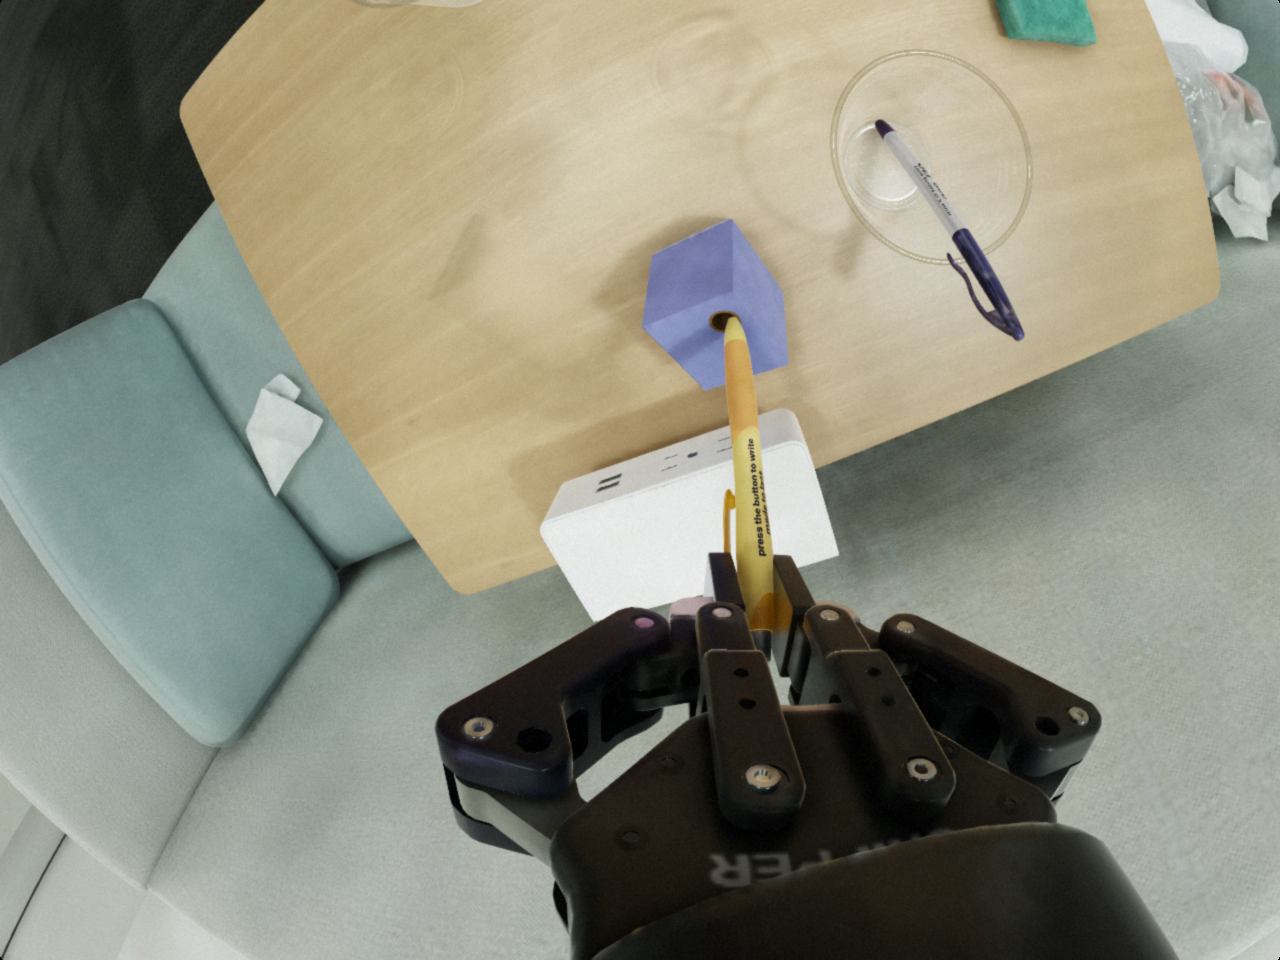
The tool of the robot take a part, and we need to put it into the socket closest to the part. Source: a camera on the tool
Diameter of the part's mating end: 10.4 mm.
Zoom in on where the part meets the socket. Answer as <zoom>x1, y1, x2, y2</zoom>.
<zoom>670, 260, 780, 370</zoom>
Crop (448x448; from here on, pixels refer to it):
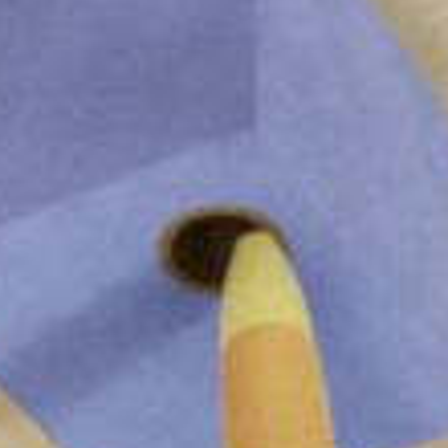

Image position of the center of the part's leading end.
[255, 243]

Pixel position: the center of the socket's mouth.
[223, 251]

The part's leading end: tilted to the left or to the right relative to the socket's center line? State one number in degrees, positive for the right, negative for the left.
-4.5

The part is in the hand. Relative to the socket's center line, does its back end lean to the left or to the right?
Right

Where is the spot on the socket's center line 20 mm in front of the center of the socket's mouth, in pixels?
[220, 398]

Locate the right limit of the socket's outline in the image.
[276, 253]

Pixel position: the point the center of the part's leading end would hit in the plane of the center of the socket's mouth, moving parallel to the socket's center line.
[255, 233]

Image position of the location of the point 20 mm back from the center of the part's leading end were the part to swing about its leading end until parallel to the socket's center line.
[255, 392]

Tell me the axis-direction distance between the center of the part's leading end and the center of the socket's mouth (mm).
1.5 mm

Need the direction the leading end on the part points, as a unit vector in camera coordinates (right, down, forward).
[0.03, -0.86, 0.51]

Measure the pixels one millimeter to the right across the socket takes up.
9.7

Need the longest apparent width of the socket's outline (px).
106 px

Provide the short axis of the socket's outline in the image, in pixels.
73 px

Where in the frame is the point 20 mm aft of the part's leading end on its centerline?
[271, 383]

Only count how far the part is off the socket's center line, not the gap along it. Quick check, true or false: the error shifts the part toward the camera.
True

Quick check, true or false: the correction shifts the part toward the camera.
False
